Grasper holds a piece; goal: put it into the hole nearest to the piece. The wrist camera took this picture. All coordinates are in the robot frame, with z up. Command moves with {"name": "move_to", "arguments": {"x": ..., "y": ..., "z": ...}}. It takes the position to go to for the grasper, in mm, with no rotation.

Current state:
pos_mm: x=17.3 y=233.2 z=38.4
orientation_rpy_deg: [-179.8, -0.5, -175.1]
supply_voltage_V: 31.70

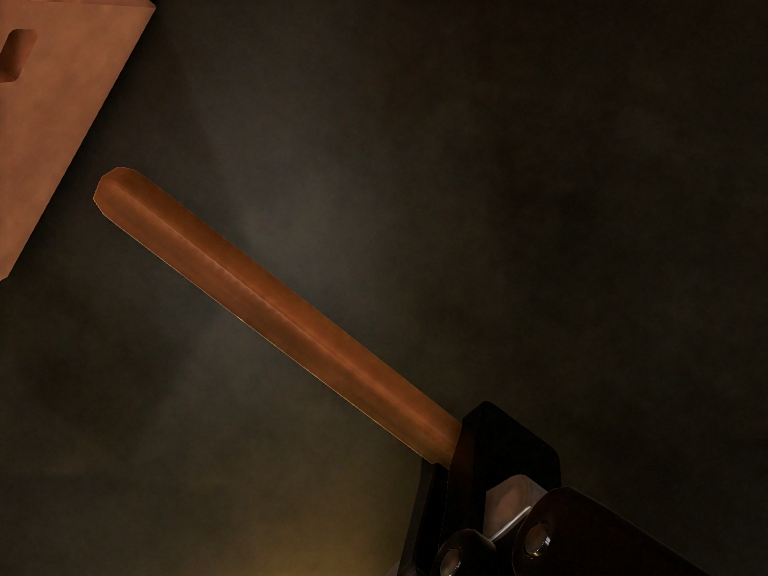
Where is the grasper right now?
x=17.3 y=233.2 z=38.4
